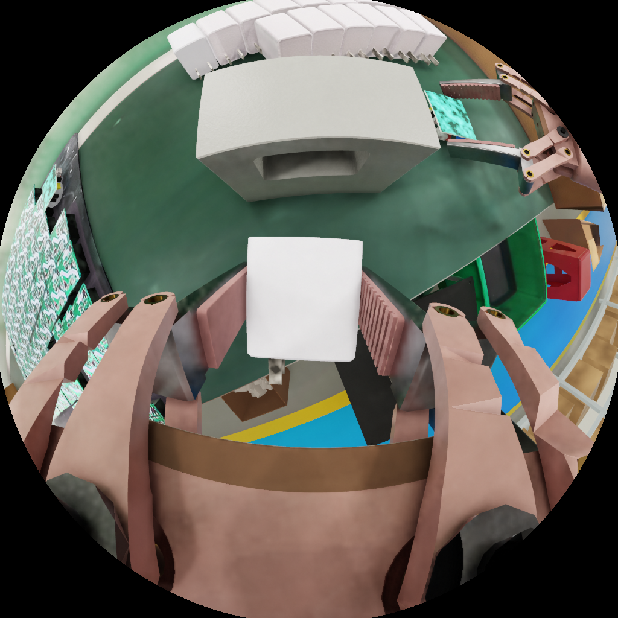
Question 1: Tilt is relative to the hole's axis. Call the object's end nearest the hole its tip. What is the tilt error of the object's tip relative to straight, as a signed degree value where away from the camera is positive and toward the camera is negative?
+6°
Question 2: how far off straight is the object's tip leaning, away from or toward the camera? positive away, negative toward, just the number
+6°
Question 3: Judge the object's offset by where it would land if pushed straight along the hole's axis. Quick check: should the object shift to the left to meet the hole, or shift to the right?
It should shift to the right.
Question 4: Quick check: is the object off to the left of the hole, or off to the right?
It's off to the left.
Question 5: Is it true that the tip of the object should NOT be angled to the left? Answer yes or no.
no
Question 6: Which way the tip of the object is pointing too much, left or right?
It points too much to the right.
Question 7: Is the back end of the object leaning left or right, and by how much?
Left, 7°
